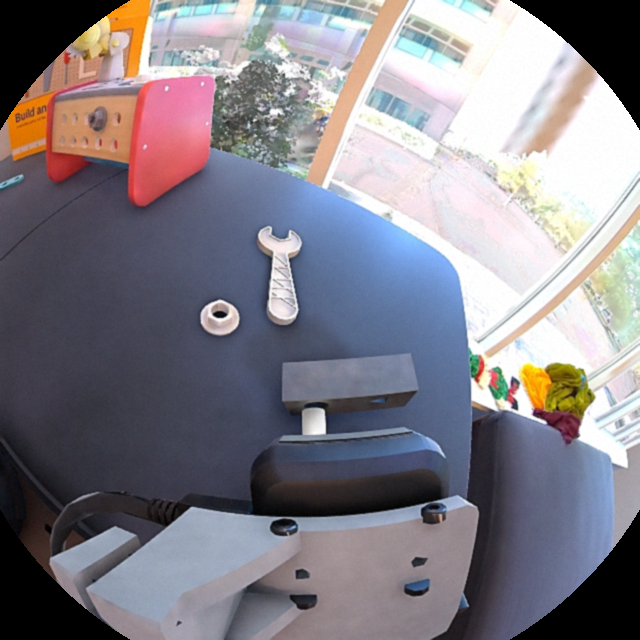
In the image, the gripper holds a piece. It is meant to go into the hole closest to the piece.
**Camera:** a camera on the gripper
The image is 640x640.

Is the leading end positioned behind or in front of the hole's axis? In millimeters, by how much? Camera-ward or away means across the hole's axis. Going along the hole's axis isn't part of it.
Hard to tell from this view: probably between 2 mm in front and 9 mm behind. I'd look again from closer, or from another side.

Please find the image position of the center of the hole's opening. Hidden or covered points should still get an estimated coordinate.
(316, 405)

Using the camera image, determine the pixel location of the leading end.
(313, 410)

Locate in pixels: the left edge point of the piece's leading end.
(301, 410)

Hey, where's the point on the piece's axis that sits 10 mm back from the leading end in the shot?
(313, 424)

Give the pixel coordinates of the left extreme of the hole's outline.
(303, 406)

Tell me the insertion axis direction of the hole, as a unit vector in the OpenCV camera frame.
[-0.05, -0.81, 0.58]

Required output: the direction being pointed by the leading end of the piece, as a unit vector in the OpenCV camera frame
[-0.04, -0.82, 0.58]

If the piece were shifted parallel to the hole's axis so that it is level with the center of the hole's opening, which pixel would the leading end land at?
(313, 407)

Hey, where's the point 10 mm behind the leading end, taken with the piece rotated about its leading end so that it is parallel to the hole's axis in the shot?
(313, 424)
